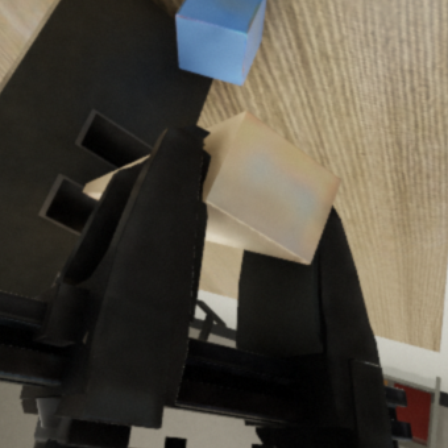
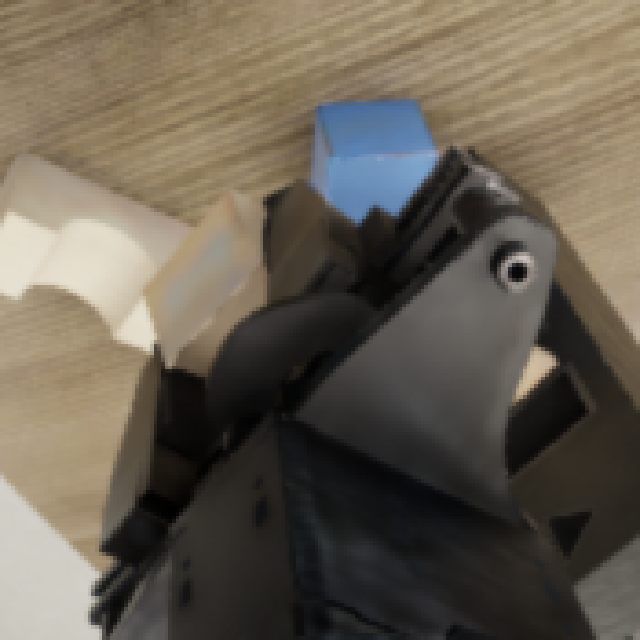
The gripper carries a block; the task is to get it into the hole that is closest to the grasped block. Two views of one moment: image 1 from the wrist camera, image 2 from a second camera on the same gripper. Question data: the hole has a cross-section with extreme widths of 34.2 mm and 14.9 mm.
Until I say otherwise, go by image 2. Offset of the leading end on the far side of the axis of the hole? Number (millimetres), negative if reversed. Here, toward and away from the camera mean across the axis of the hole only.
3.9

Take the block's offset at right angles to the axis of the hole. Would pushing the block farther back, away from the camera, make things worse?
Yes

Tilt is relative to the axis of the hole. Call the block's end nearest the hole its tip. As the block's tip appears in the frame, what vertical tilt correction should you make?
Tip tilted down

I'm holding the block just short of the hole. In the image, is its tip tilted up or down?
Up

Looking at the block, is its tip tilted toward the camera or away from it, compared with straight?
away
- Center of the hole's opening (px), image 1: (95, 217)
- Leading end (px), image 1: (117, 205)
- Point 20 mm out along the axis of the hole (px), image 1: (121, 212)
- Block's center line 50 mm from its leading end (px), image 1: (182, 200)
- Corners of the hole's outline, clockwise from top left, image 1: (63, 178), (139, 219), (125, 255), (44, 215)
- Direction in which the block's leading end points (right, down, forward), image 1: [-0.52, 0.13, 0.85]
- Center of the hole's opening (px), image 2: (523, 436)
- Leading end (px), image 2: (514, 399)
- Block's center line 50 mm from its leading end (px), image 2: (361, 346)
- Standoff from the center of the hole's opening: 4.9 mm
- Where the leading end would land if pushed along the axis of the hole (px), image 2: (526, 406)
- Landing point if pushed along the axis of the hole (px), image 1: (111, 207)

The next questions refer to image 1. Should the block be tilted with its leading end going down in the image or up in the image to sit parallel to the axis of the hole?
Down
